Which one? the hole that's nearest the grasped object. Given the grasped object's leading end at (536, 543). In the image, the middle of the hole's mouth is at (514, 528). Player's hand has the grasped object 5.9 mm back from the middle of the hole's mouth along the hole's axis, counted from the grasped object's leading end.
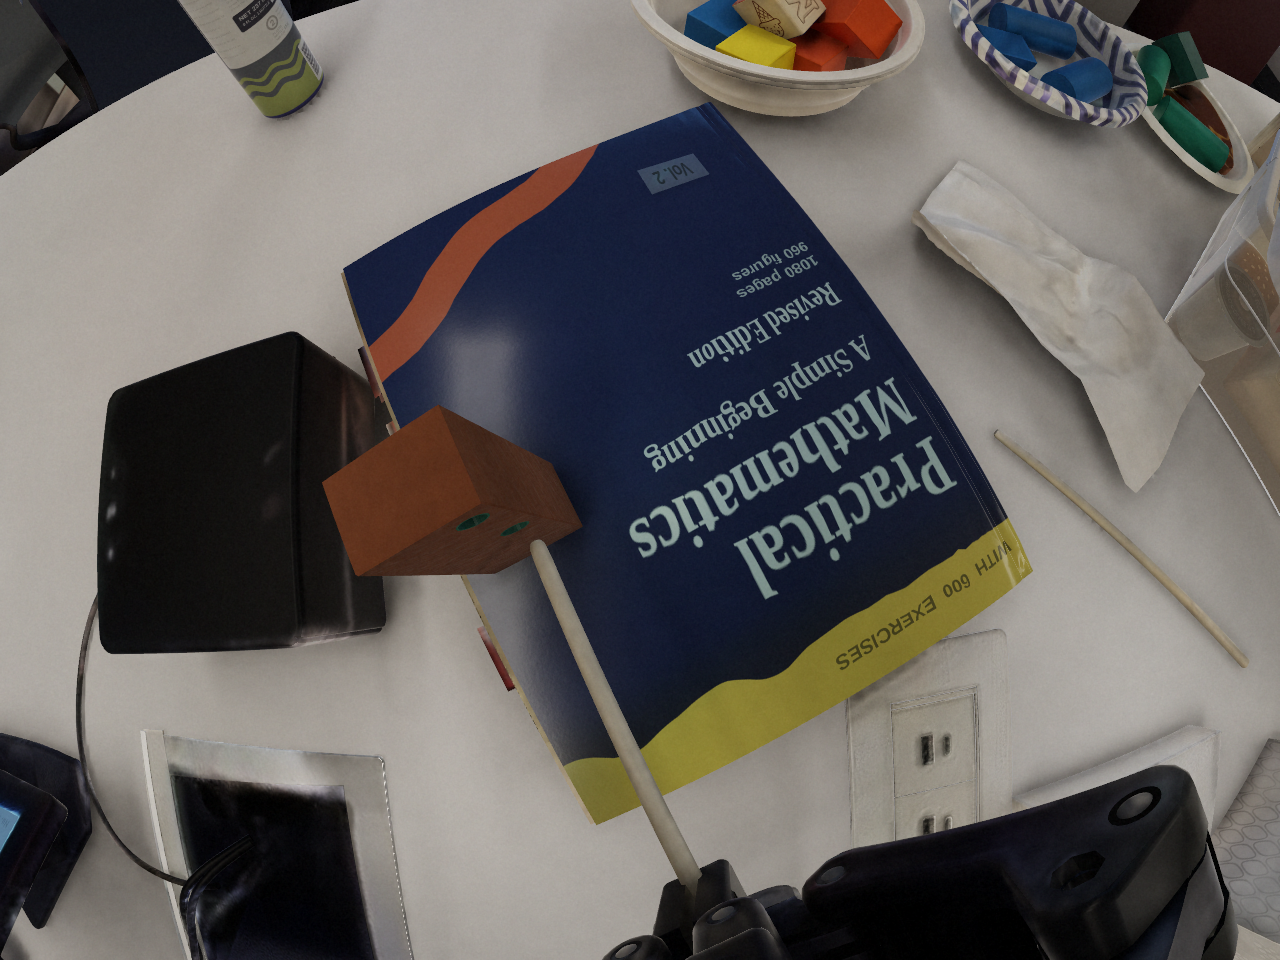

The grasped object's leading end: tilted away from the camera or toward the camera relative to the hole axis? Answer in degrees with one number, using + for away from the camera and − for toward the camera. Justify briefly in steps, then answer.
If it were straight, the grasped object would be seen about 80° from end-on
It's seen about 62° from end-on
Its rear end leans 80 - 62 = 18° toward the camera, so its leading end points away from the camera
=> 18
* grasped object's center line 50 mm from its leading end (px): (613, 719)
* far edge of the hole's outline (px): (516, 531)
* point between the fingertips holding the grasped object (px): (713, 905)
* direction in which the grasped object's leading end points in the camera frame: [-0.42, -0.76, 0.49]
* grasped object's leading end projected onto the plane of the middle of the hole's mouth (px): (526, 523)
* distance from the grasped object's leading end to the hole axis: 3.4 mm
